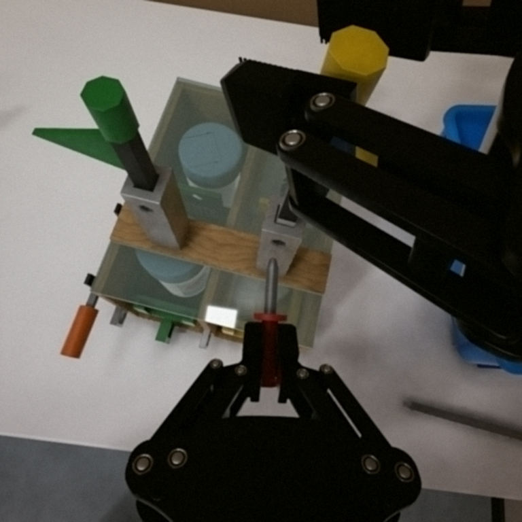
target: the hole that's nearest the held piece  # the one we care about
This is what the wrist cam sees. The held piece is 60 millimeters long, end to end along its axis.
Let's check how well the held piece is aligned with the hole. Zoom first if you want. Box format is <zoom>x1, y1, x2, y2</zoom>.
<zoom>230, 210, 340, 320</zoom>
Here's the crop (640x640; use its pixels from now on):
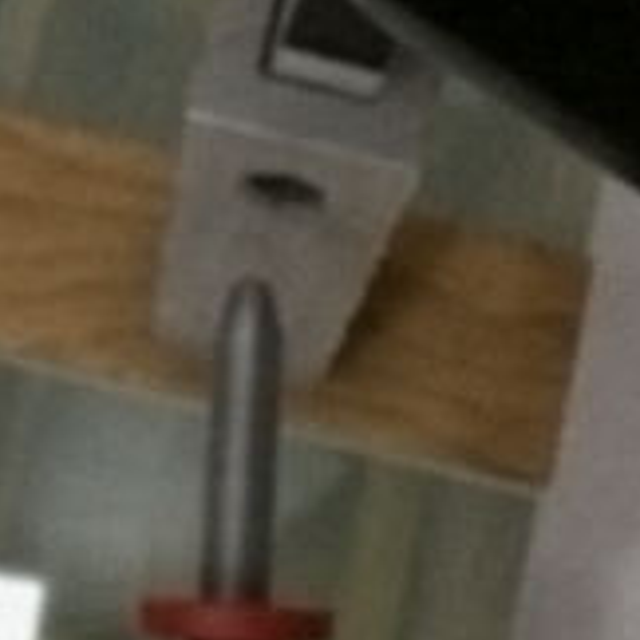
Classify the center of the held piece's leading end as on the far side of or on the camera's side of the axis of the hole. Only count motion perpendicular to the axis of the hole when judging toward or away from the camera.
Camera's side
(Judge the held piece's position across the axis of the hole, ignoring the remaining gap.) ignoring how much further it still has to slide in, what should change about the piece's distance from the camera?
make it farther
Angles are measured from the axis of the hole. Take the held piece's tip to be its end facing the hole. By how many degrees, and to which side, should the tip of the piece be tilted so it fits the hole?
10.7° to the right
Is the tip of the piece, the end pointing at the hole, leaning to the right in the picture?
No
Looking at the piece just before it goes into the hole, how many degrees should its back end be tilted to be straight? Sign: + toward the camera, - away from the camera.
+10.4°
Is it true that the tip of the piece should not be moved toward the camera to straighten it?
Yes
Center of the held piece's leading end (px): (252, 280)
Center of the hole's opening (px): (285, 193)
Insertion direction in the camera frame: [0.24, -0.92, 0.31]
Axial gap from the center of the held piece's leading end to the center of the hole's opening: 9.6 mm
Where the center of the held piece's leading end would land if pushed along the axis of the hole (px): (277, 178)
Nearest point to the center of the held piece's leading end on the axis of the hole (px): (260, 294)
